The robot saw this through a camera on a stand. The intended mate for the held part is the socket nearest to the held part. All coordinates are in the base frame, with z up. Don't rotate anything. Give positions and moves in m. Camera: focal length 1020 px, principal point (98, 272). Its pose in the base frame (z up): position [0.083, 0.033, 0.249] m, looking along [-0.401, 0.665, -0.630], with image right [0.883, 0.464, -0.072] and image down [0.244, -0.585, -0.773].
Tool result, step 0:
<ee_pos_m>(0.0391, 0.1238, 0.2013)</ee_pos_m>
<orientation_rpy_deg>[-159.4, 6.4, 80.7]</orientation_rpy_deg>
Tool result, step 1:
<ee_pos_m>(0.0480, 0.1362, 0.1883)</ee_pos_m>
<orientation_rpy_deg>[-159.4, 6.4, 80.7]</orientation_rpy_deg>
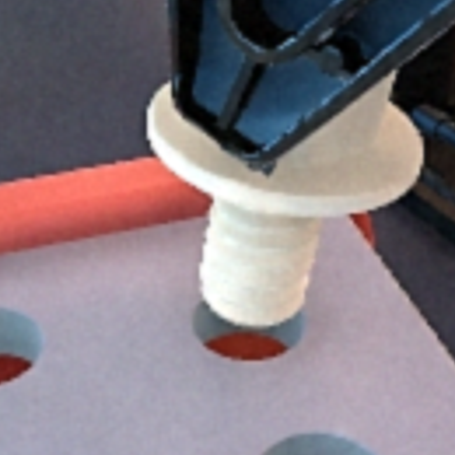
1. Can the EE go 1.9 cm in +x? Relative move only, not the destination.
(0.0190, 0.0000, 0.0000)
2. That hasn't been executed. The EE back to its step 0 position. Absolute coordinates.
(0.0391, 0.1238, 0.2013)
